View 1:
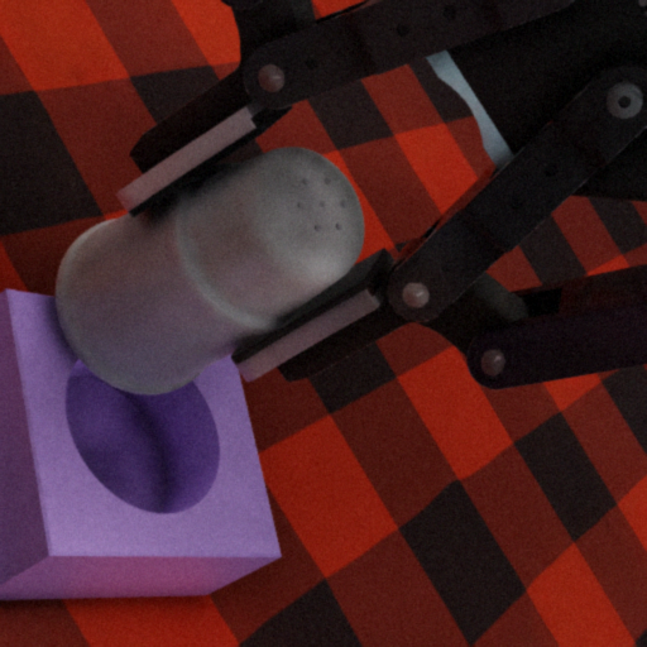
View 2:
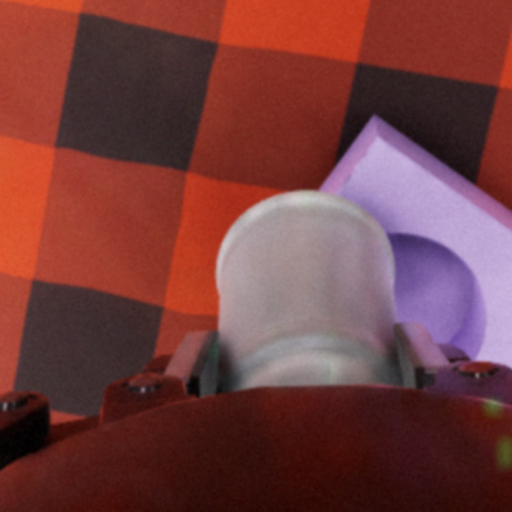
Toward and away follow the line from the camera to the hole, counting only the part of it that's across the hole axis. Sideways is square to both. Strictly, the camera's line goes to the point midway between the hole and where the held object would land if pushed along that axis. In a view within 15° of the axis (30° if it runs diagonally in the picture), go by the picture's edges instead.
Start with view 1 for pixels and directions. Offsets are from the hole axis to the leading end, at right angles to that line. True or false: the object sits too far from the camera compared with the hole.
True
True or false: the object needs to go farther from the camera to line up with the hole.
False
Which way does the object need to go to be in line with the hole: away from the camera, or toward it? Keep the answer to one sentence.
It needs to go toward the camera.
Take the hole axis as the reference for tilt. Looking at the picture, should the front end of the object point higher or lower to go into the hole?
lower
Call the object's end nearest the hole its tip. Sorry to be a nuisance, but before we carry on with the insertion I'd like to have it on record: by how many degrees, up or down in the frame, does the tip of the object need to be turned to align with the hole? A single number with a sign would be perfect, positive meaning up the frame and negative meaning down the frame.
-5°
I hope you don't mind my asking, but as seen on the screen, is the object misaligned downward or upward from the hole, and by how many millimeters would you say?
Upward, 24 mm
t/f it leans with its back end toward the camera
true
